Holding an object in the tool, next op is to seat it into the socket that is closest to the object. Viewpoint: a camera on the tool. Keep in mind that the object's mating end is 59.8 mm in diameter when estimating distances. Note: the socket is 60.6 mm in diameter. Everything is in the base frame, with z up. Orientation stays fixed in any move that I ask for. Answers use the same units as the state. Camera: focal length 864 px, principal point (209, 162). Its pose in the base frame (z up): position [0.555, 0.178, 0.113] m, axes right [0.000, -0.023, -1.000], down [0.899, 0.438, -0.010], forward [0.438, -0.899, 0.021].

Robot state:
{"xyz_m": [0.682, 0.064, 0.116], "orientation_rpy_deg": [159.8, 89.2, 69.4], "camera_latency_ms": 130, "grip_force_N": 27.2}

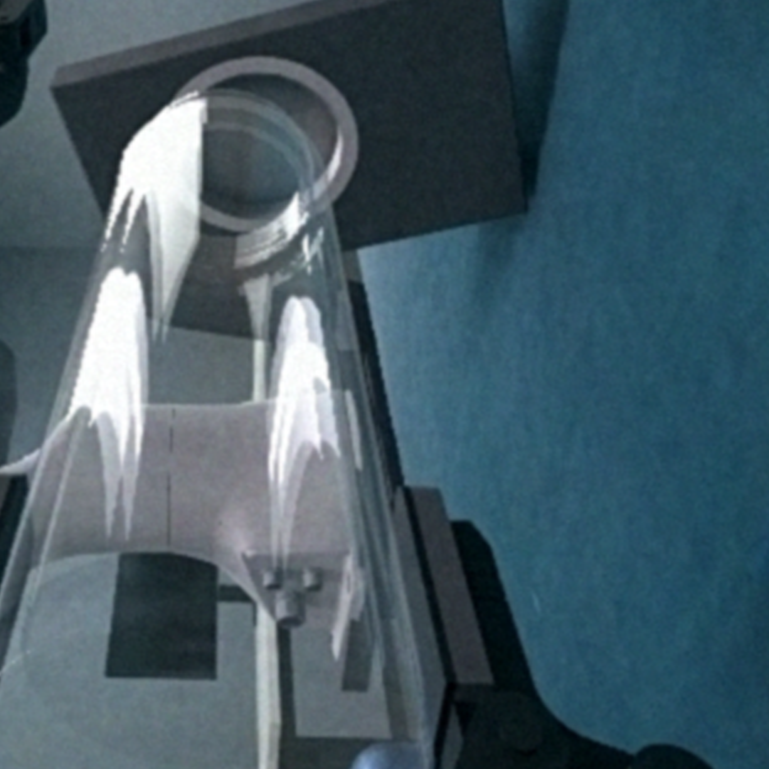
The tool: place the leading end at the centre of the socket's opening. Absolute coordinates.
[0.685, 0.042, 0.104]
